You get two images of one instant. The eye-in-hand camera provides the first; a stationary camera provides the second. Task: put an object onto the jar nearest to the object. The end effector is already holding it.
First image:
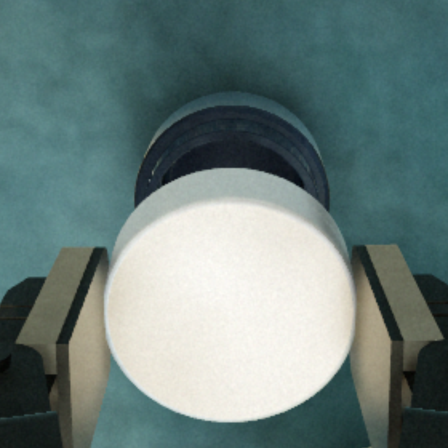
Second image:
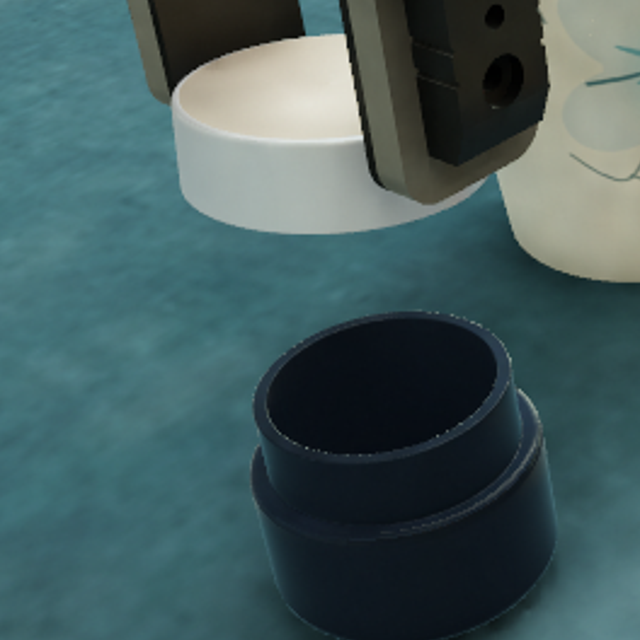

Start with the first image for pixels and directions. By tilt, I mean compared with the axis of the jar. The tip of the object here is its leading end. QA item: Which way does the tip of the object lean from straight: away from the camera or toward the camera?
The tip leans 9° toward the camera.

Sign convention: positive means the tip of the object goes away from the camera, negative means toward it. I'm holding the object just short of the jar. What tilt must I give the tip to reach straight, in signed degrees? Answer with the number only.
9

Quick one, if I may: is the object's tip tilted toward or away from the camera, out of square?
Toward
